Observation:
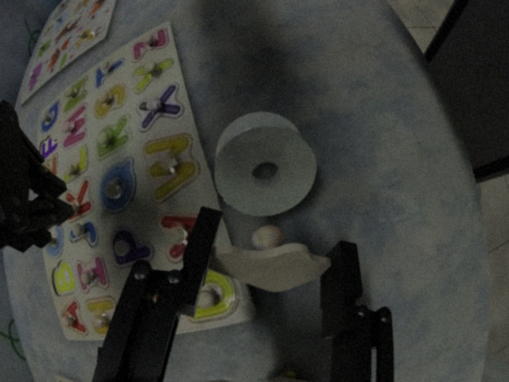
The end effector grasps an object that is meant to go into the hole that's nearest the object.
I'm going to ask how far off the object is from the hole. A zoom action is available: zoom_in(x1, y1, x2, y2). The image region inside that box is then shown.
zoom_in(170, 140, 330, 300)
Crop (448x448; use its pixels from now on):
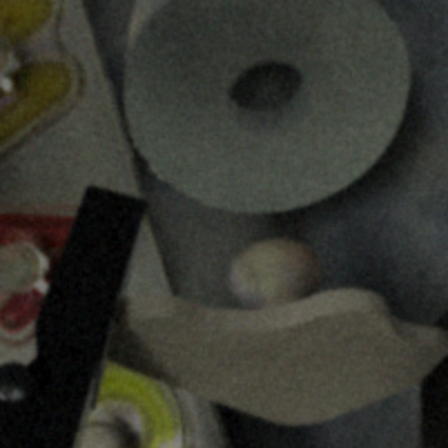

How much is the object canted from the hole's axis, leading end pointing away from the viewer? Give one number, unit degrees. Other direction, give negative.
-13

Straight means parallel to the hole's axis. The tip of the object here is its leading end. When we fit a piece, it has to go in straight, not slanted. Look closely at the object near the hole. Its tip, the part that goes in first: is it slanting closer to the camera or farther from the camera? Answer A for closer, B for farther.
A

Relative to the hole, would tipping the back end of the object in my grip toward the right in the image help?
Yes

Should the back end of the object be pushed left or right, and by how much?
Right, 3°

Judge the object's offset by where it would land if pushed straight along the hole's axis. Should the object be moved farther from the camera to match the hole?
No

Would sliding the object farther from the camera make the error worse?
Yes
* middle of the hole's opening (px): [269, 99]
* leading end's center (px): [272, 253]
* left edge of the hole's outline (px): [227, 109]
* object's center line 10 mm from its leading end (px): [280, 317]
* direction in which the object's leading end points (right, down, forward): [-0.08, -0.71, 0.70]

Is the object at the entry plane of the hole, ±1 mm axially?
no
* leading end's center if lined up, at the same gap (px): [301, 225]
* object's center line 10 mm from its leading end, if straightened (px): [281, 306]
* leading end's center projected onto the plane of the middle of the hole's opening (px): [247, 124]
